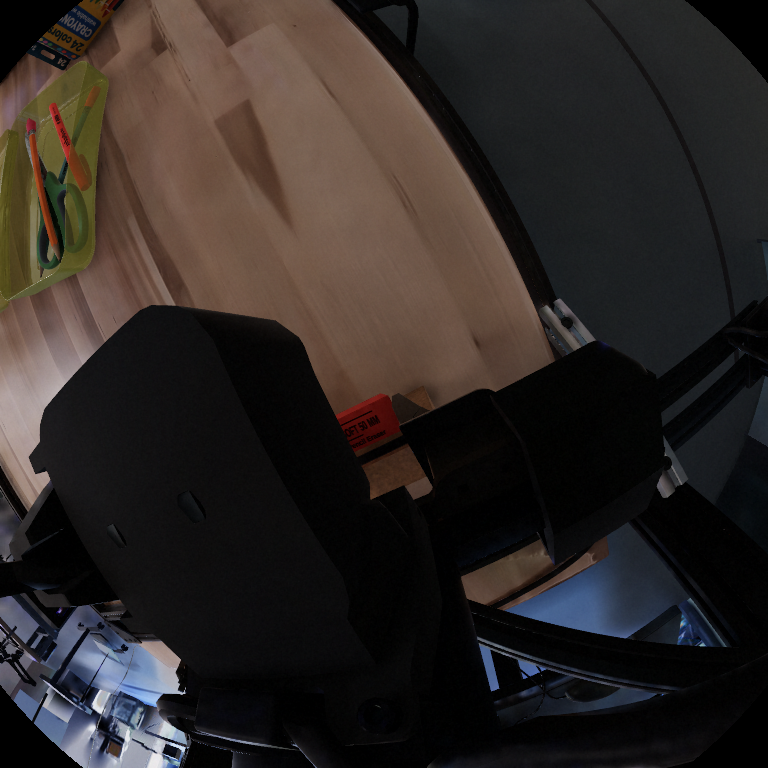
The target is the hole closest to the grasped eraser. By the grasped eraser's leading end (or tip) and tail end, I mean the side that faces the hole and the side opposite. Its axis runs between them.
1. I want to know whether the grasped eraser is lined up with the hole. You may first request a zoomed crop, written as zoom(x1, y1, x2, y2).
zoom(310, 370, 440, 500)
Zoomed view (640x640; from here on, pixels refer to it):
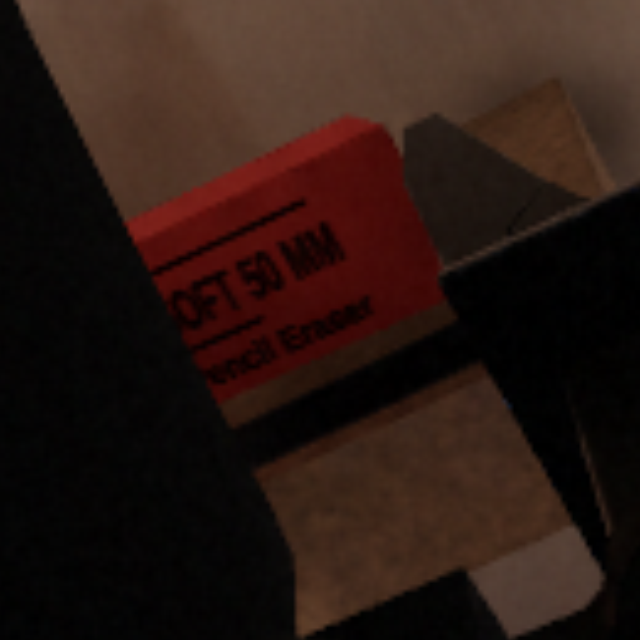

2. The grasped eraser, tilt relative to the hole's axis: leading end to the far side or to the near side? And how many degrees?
Far side, 5.2°

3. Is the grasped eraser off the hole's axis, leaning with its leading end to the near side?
No
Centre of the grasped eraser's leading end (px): (280, 359)
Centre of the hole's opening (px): (312, 415)
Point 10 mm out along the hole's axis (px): (265, 341)
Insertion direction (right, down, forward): [0.48, 0.84, 0.25]
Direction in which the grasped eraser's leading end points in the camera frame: [0.45, 0.83, 0.33]
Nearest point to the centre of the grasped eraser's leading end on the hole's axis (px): (277, 360)
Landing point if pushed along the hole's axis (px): (315, 414)
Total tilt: 5.3°
